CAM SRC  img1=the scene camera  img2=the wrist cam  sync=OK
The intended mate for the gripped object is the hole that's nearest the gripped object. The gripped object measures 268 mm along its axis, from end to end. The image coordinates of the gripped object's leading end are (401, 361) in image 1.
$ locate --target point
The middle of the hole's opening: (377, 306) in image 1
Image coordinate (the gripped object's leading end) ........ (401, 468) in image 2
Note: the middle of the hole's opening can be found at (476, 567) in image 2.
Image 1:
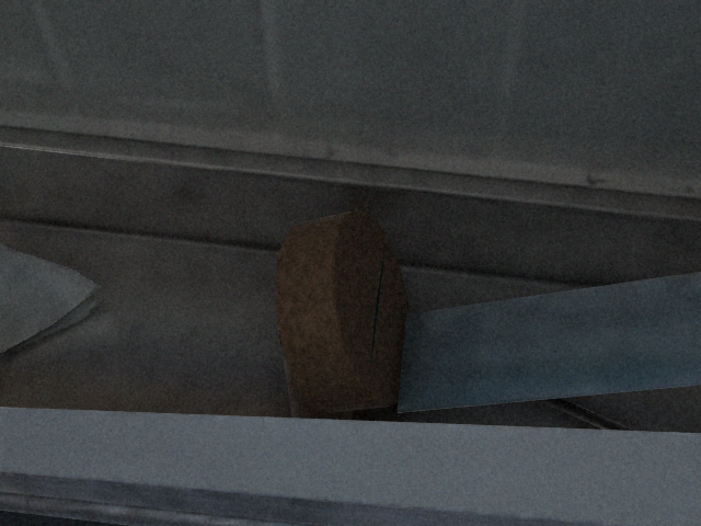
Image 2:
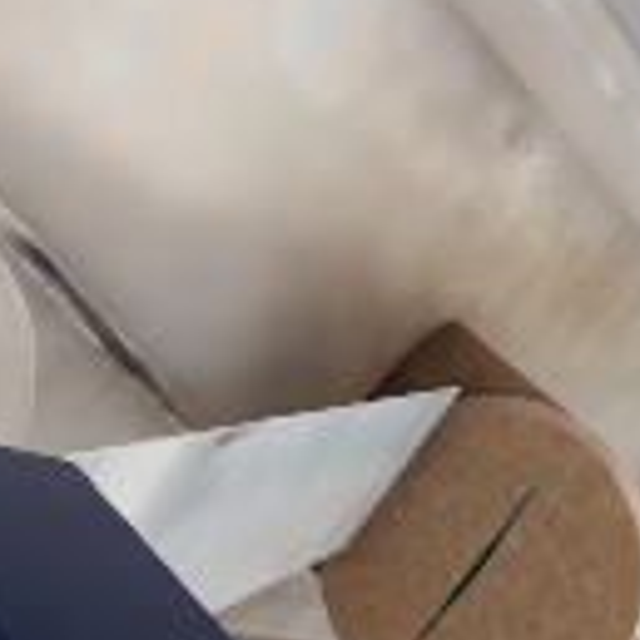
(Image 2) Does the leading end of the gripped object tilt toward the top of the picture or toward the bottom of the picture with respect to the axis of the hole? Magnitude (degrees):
down, 1 degree
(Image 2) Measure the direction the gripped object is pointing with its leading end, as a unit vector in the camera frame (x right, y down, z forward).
[0.29, -0.02, 0.96]
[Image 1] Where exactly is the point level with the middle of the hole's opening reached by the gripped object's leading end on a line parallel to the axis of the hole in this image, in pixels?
(401, 361)
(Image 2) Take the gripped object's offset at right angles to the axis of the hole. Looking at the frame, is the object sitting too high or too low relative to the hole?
Too high
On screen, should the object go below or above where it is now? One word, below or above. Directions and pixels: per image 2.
below
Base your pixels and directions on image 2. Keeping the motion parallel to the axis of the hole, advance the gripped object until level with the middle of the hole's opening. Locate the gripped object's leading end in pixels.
(402, 467)
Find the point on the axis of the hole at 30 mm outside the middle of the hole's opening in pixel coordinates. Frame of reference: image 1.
(446, 295)
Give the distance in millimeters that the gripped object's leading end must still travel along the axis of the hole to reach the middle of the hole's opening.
0.4 mm
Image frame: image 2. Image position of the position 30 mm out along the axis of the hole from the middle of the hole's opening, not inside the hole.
(449, 592)
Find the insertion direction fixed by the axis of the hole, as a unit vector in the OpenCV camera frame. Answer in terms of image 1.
[-0.91, 0.17, 0.39]
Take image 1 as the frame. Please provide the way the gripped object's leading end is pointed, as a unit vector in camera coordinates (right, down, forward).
[-0.91, 0.16, 0.37]
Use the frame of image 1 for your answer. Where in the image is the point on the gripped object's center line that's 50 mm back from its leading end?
(518, 347)
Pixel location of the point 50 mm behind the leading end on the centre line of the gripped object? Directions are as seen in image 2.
(339, 490)
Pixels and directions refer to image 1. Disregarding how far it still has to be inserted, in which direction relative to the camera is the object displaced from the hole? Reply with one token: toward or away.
away
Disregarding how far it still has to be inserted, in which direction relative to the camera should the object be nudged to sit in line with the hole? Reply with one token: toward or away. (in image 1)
toward
